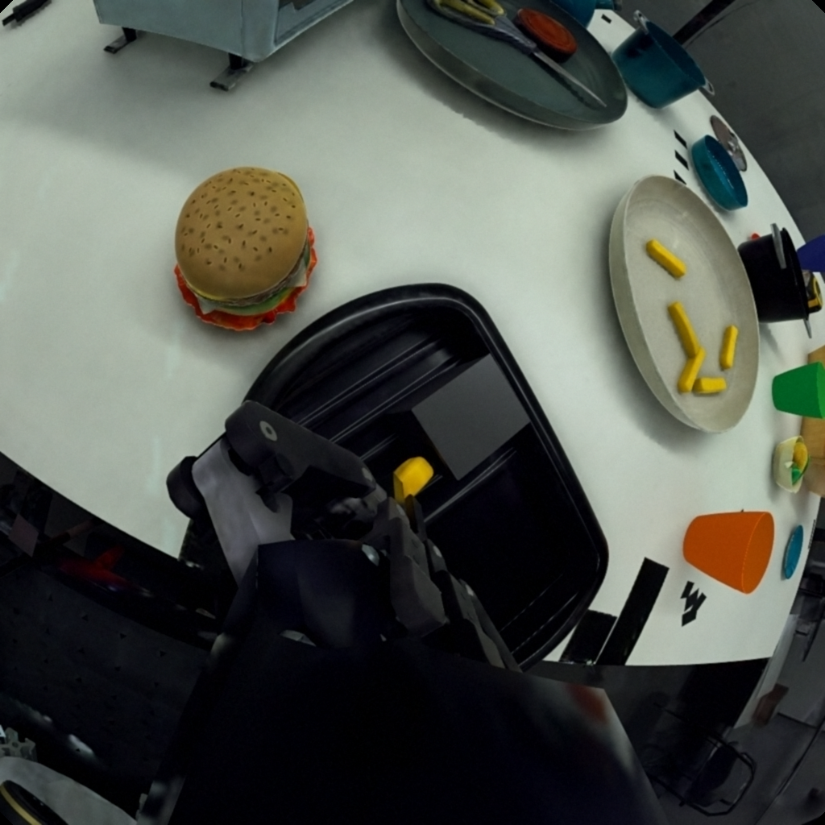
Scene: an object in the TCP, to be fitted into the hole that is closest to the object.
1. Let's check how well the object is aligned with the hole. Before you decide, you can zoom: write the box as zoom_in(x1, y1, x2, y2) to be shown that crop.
zoom_in(360, 410, 460, 510)
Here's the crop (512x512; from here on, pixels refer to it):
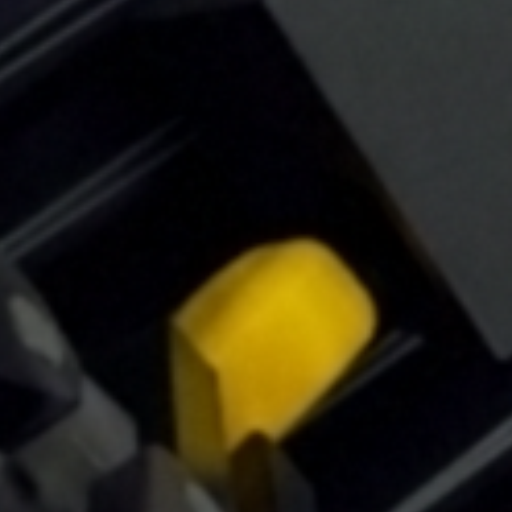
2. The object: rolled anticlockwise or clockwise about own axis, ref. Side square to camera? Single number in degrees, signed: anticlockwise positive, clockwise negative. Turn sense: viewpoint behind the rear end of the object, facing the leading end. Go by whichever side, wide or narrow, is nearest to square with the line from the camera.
-17.5
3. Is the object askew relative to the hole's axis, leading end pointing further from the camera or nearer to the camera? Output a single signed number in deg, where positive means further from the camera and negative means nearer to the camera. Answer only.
+10.5
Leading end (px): (331, 273)
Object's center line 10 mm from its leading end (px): (260, 347)
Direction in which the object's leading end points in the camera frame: [0.65, -0.61, 0.45]
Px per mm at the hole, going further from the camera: 2.7
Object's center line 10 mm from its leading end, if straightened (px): (245, 337)
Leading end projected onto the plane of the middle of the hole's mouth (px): (377, 238)
